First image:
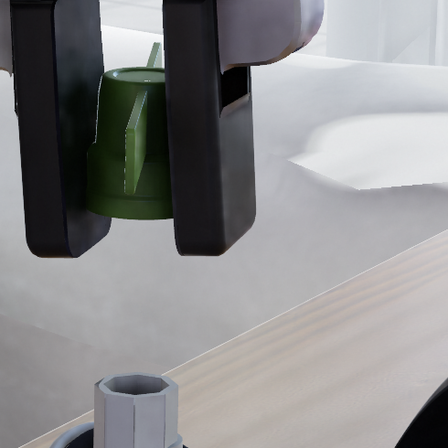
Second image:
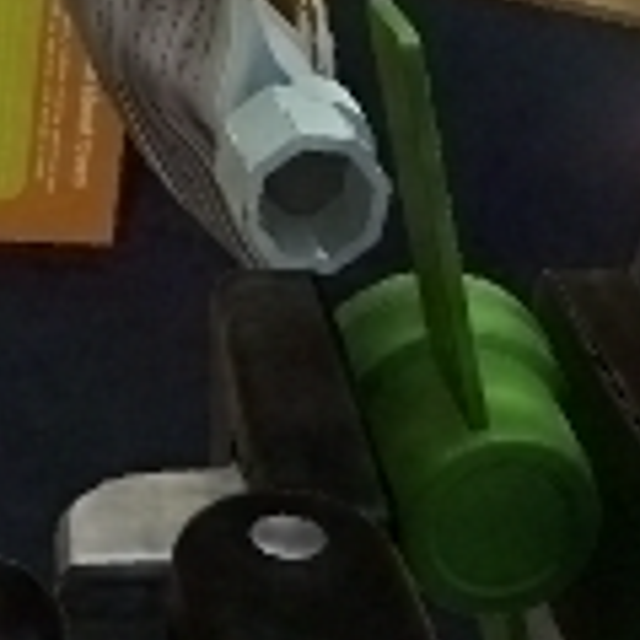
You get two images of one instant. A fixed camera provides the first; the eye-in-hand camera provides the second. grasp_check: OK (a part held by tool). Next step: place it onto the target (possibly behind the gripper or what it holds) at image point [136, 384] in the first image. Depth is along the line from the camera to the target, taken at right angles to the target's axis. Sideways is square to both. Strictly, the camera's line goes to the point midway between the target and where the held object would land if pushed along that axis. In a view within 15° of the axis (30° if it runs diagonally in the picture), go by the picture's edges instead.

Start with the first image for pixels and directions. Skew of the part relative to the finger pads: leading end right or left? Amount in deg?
Left, 5 degrees
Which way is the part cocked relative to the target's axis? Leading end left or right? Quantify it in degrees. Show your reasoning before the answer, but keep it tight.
Leading end at (143, 206)
20 mm back along its center line: (146, 74)
If it were straight, that would be at (145, 73)
The difference has a component of 1.1 px right
At about 6.91 px/mm, that's 1.1 / 6.91 = 0.2 mm
Its back end leans asin(0.2 / 20) = 1° that way, so its leading end points left
So: Left, 1 degree
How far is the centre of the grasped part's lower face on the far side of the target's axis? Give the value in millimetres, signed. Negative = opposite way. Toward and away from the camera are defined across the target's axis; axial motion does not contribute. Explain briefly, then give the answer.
The first image: leading end at (143, 206), target at (136, 384)
The second image: leading end at (421, 387), target at (315, 205)
Let g be the gap along the axis, d the offset away from the first image's camera, and s the offset to the right in the first image
s ≈ 0.8 mm
In the first image it looks 26.1 mm out along the axis: 0.95 g + 0.31 d = 26.1
In the second image it looks 14.6 mm out along the axis: 0.42 g - 0.88 d + 0.21 s = 14.6
Solving: g = 28.4 mm, d = -2.8 mm
So: -2.8
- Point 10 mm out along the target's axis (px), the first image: (137, 320)
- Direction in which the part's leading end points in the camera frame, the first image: [-0.05, 0.97, 0.24]
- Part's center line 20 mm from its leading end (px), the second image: (506, 531)
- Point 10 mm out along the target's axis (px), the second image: (342, 253)
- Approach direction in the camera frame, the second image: [-0.09, -0.32, 0.94]
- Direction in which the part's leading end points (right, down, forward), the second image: [-0.10, -0.33, 0.94]
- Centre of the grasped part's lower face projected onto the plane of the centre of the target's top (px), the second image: (333, 233)
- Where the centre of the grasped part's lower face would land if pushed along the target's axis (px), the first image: (141, 390)
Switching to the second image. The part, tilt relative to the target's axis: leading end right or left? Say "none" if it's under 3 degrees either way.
none
